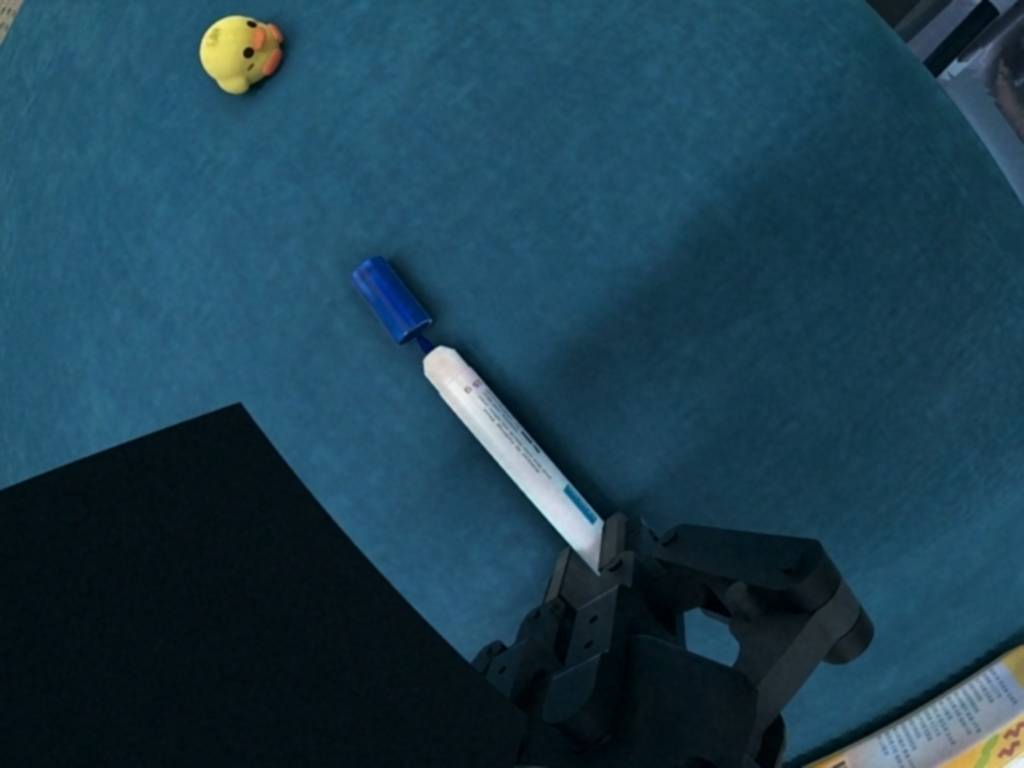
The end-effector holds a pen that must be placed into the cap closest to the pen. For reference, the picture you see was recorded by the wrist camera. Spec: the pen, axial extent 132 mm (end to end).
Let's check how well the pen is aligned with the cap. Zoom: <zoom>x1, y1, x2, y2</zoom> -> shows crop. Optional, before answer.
<zoom>370, 300, 490, 420</zoom>
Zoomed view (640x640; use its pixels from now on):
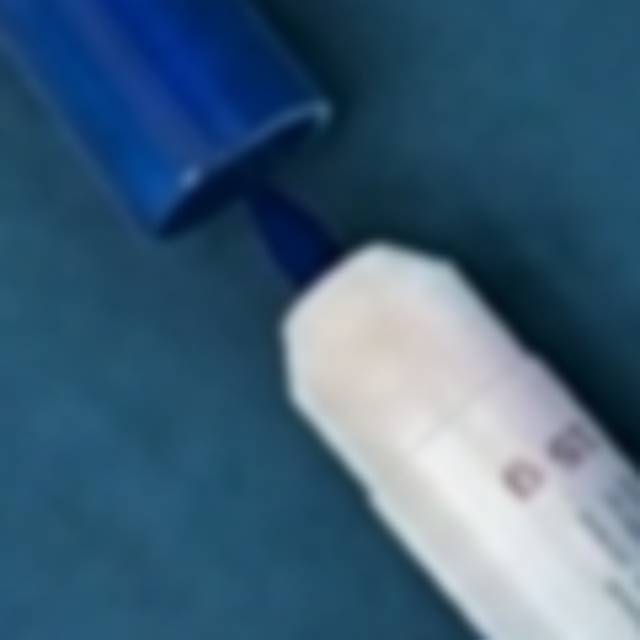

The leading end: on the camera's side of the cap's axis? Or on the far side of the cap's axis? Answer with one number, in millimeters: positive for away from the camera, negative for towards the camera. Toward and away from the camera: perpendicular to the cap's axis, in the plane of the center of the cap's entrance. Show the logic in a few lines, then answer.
Leading end at (254, 192), cap at (238, 176)
Gap along the axis ≈ 1.8 mm
Pushed straight in, it lands at (238, 170)
Its miss has a component of 5.6 px towards the camera
Scale that way ≈ 2.89 px/mm
Offset = 5.6 / 2.89 = 1.9 mm
Answer: -1.9

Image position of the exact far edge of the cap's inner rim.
(249, 192)

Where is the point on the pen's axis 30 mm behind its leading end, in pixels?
(552, 544)

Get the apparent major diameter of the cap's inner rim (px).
209 px

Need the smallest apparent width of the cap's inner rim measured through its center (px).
39 px

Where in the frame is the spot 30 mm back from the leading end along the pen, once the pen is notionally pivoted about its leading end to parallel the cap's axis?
(534, 560)

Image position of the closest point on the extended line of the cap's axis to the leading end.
(254, 198)
